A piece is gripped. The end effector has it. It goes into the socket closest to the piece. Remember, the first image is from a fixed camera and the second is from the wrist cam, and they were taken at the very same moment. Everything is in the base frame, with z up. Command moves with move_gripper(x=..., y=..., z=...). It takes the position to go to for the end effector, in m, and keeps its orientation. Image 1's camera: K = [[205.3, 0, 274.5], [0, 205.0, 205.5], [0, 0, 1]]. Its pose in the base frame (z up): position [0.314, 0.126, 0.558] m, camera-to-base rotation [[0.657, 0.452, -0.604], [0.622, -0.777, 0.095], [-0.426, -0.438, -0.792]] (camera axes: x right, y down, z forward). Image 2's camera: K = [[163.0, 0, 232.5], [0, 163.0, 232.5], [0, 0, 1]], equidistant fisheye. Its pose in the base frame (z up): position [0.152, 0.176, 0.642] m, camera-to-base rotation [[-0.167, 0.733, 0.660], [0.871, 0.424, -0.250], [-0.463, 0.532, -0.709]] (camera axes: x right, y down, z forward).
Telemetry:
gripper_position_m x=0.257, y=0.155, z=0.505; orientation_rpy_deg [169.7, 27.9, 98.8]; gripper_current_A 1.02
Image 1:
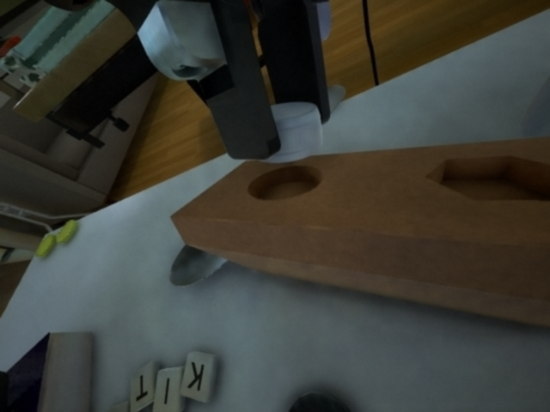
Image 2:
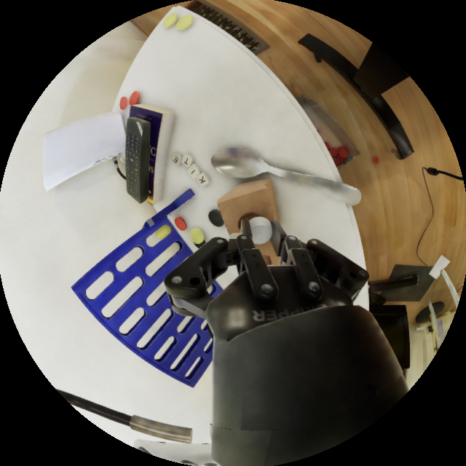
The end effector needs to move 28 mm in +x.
move_gripper(x=0.285, y=0.155, z=0.505)
